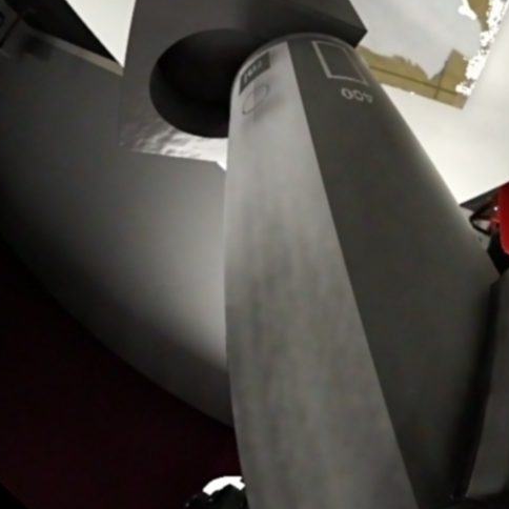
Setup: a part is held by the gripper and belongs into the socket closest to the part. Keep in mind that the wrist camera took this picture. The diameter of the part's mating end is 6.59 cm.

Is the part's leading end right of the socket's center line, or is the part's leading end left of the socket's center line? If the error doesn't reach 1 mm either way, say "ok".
right
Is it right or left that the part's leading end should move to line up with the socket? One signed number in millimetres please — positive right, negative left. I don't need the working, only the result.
-35.9
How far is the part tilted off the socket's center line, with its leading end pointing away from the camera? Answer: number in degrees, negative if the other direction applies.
15
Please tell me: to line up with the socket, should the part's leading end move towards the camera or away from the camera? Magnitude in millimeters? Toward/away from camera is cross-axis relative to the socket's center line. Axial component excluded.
5.7 mm towards
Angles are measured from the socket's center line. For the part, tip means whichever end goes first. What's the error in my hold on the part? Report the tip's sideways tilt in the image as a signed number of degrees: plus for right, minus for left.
2°
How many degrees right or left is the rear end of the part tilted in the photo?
2° left.
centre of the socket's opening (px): x=222, y=91
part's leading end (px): x=304, y=102
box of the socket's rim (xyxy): [149, 28, 294, 138]
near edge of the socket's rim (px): x=207, y=29
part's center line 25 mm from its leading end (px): x=312, y=135
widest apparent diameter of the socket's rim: 146 px
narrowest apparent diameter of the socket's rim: 109 px
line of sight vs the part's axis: 31°
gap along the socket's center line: 9.3 mm
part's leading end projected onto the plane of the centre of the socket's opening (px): x=300, y=88
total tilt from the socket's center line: 16°
